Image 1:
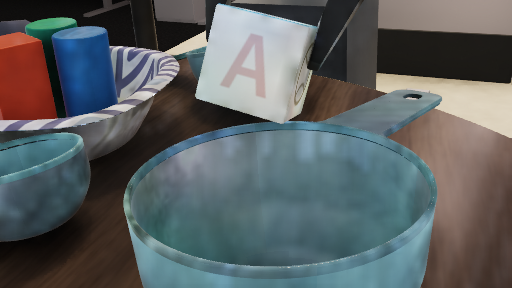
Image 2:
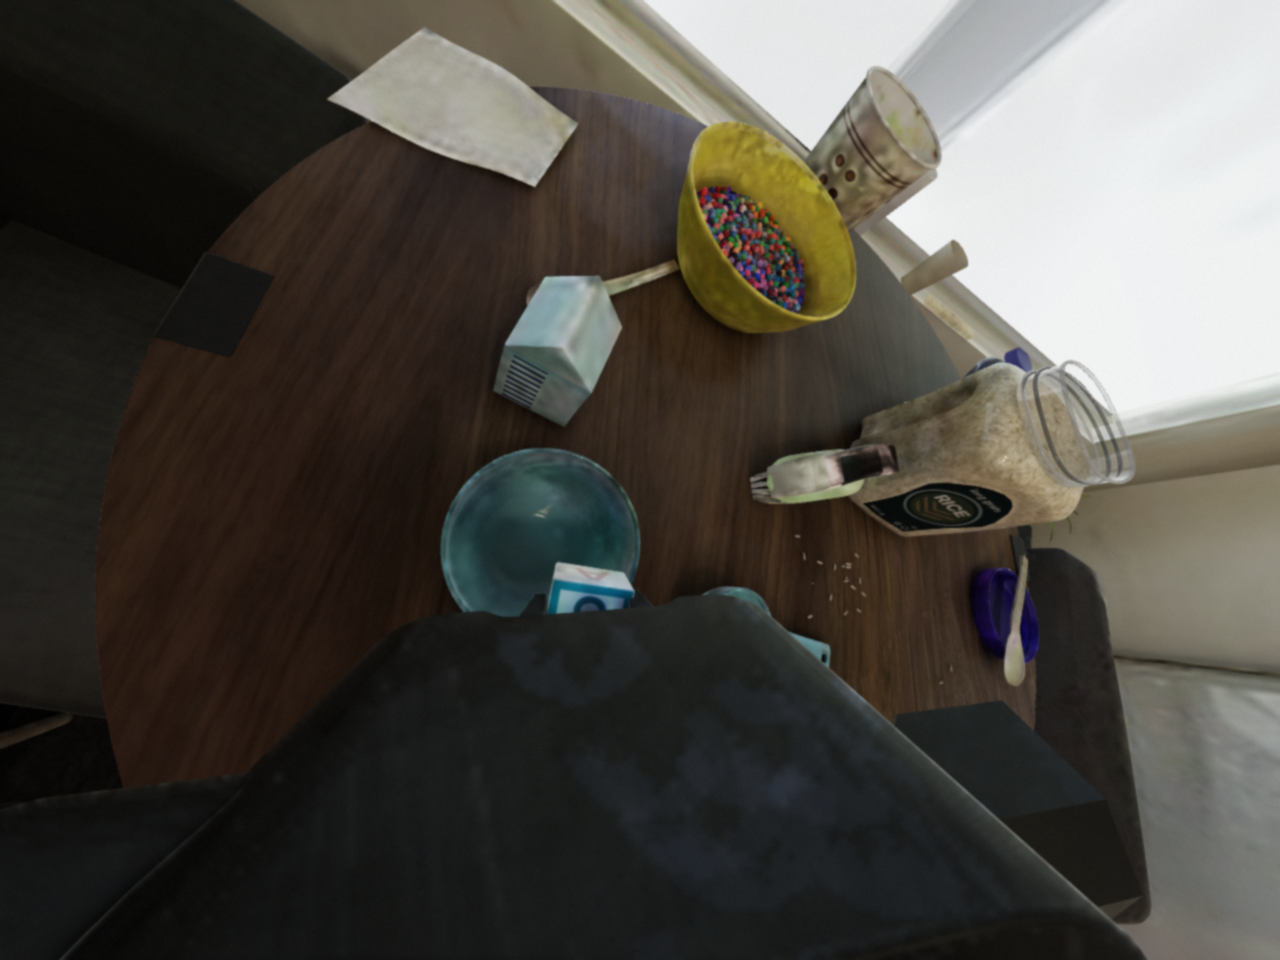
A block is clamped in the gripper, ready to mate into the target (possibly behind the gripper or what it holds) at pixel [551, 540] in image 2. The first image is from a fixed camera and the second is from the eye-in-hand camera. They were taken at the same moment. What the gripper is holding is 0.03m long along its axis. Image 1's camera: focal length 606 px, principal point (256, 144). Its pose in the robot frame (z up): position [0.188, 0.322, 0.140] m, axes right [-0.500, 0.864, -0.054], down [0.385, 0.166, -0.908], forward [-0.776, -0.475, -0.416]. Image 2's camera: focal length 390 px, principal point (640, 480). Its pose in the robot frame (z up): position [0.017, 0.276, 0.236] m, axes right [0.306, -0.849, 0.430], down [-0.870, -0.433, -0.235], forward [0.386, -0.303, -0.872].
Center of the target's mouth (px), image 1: (278, 178)
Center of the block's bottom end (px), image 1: (250, 106)
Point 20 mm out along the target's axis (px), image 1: (275, 115)
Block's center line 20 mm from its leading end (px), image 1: (265, 47)
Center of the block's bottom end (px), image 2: (584, 601)
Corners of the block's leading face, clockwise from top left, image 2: (556, 561), (624, 571), (612, 640), (542, 632)
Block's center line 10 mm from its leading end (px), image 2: (585, 608)
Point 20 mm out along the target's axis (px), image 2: (563, 535)
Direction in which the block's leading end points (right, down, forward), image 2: [-0.17, 0.01, 0.99]
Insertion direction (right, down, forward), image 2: [-0.43, 0.24, 0.87]
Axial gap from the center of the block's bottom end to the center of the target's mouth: 12 mm
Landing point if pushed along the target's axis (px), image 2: (576, 600)
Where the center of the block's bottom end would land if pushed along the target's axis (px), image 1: (252, 140)

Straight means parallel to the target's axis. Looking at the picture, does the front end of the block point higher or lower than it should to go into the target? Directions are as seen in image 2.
higher

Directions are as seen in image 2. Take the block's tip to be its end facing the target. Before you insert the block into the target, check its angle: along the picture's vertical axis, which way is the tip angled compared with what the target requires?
Up

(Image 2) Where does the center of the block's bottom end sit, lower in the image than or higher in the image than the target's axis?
Lower

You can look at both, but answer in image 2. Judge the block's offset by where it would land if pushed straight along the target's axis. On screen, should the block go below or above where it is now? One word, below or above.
above

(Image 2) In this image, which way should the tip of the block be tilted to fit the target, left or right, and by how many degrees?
Left, 15 degrees

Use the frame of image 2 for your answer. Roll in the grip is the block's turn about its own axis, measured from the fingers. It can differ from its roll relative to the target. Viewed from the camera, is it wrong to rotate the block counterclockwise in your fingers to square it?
No

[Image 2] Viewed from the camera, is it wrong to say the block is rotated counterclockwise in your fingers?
Yes
